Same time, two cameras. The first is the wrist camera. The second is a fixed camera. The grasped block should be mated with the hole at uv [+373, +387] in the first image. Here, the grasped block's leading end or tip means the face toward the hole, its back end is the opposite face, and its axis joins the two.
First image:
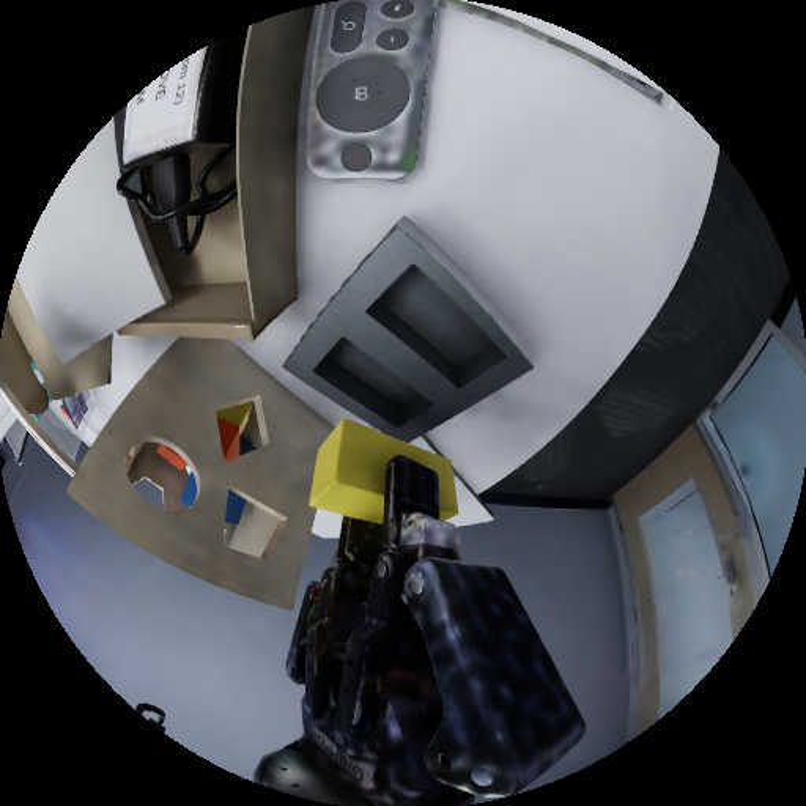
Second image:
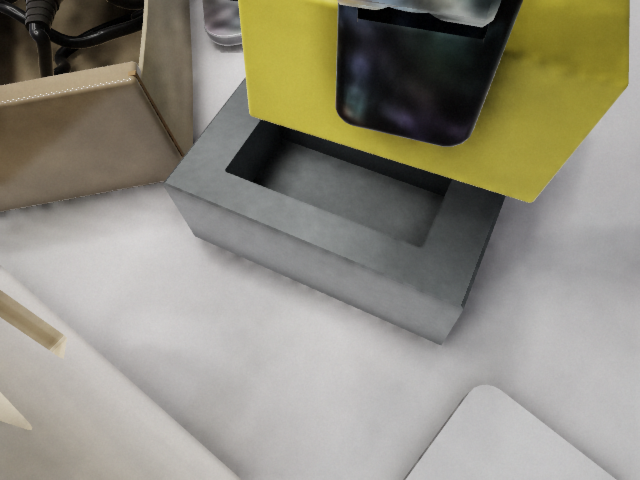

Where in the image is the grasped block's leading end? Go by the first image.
[386, 455]
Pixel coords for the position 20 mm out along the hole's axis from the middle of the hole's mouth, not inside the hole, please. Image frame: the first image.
[366, 417]
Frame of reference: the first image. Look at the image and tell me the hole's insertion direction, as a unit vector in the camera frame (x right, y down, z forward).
[0.10, -0.71, 0.70]
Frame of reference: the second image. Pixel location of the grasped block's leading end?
[402, 111]
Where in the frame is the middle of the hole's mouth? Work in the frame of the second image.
[339, 167]
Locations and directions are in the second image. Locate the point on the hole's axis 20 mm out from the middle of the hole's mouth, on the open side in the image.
[338, 116]
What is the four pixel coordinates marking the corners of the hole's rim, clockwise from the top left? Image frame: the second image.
[273, 101], [459, 163], [421, 248], [223, 171]
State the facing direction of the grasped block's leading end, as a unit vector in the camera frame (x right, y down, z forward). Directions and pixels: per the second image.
[-0.06, 0.49, 0.87]
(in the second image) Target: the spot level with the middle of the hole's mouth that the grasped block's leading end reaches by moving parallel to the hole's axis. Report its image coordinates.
[391, 194]
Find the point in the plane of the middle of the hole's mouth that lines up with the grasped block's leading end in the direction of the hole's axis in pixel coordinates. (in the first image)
[394, 407]
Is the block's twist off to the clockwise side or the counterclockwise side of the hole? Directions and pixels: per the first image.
counterclockwise
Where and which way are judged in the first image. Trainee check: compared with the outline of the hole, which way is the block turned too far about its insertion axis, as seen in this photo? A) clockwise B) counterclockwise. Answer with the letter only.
B
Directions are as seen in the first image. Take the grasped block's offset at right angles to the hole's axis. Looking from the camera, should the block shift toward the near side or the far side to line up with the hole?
Near side
